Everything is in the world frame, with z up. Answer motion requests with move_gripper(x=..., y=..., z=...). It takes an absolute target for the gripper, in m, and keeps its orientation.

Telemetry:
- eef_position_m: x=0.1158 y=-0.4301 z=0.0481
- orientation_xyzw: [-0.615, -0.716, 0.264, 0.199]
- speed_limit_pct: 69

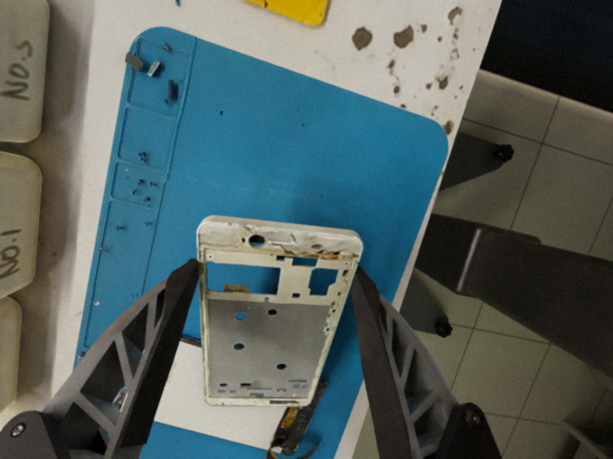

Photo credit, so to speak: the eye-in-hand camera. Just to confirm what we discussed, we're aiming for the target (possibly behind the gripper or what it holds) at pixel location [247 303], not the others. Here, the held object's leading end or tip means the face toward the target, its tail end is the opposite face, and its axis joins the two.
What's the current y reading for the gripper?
-0.4301 m
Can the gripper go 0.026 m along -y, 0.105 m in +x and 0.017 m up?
move_gripper(x=0.2208, y=-0.4561, z=0.0651)
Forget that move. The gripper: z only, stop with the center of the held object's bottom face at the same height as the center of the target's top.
move_gripper(x=0.1158, y=-0.4301, z=0.0191)
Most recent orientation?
[-0.615, -0.716, 0.264, 0.199]
